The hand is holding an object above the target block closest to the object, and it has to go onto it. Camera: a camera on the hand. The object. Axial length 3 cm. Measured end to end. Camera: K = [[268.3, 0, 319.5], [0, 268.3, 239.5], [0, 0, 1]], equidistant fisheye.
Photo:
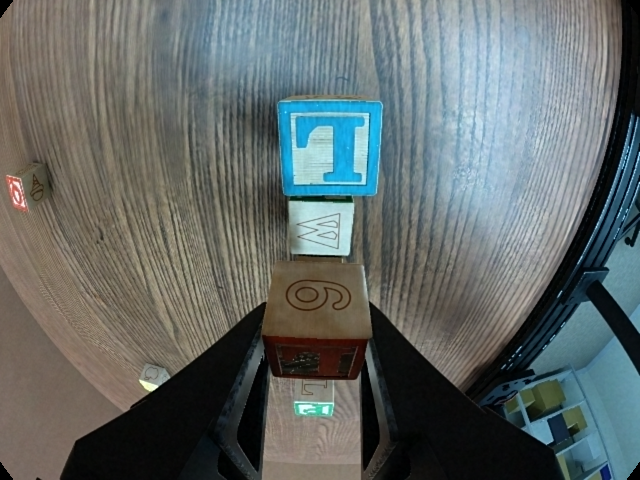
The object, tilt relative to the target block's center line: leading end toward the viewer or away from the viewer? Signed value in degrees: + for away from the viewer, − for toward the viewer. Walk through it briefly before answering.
If it were straight, the object would be seen about 44° from end-on
It's seen about 49° from end-on
Its tail end leans 49 - 44 = 5° away from the viewer, so its leading end points toward the viewer
So: -5
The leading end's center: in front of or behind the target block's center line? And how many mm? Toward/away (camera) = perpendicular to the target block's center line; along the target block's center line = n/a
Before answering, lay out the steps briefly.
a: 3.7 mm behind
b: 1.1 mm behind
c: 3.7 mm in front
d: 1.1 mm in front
Leading end at (318, 289), target block at (320, 230)
Gap along the axis ≈ 35.9 mm
Pushed straight on, it lands at (320, 237)
Its miss has a component of 6.6 px away from the viewer
Scale that way ≈ 1.79 px/mm
Offset = 6.6 / 1.79 = 3.7 mm
So: a
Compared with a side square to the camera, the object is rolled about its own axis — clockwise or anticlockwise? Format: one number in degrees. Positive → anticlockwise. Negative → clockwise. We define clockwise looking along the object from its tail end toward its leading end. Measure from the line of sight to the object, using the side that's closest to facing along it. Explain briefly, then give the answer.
Across its leading end, its midline runs from (278, 287) to (358, 290)
Square to the camera, that would run from (278, 288) to (358, 290)
So it's rolled about 0°
So: 0
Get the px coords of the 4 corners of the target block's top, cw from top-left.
(287, 200), (354, 202), (349, 256), (289, 254)
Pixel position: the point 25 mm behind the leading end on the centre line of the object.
(316, 349)
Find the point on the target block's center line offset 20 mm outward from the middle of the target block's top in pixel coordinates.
(319, 256)
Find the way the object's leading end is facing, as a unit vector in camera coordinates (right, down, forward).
[0.02, -0.62, 0.78]
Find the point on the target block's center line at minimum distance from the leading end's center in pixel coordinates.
(318, 282)
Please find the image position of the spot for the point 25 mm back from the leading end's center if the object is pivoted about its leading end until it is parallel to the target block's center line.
(315, 346)
